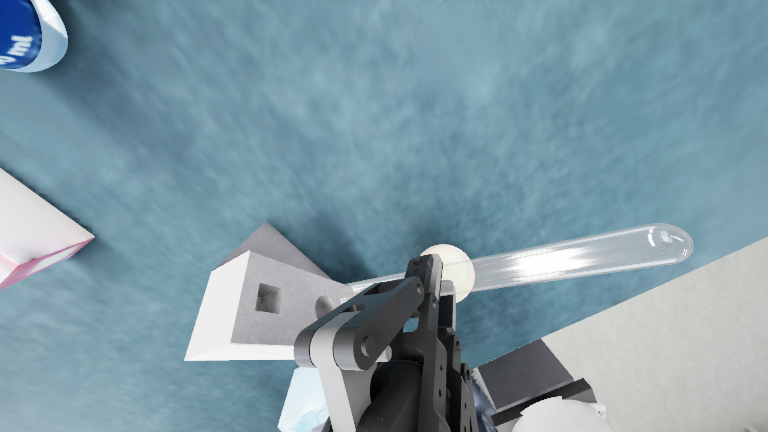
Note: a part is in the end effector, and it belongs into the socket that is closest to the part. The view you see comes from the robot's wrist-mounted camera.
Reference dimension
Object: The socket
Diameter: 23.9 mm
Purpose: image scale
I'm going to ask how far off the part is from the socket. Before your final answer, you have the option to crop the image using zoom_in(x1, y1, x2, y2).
zoom_in(290, 260, 390, 360)
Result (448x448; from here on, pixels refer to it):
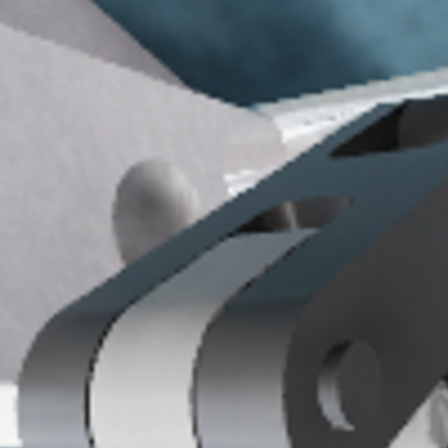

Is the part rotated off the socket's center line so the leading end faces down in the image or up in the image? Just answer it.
up

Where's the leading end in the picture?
(256, 162)

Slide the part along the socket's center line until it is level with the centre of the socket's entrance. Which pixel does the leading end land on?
(198, 183)

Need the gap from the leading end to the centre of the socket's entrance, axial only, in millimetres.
14.1 mm

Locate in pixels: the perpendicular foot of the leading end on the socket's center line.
(222, 203)

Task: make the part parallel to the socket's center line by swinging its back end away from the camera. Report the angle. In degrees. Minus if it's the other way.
3

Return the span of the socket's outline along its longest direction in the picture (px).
141 px

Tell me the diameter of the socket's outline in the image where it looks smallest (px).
92 px

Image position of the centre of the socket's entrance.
(161, 225)

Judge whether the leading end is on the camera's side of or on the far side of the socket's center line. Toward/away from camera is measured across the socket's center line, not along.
far side

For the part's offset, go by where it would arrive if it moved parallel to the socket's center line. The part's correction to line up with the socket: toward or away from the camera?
Toward

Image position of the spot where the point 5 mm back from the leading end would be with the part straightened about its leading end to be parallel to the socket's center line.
(278, 154)

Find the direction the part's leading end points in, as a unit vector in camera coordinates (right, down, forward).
[-0.86, 0.28, 0.43]

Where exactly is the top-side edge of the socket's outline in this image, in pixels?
(144, 159)

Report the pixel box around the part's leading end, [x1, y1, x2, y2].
[221, 107, 289, 219]

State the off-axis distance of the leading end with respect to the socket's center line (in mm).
13.6 mm
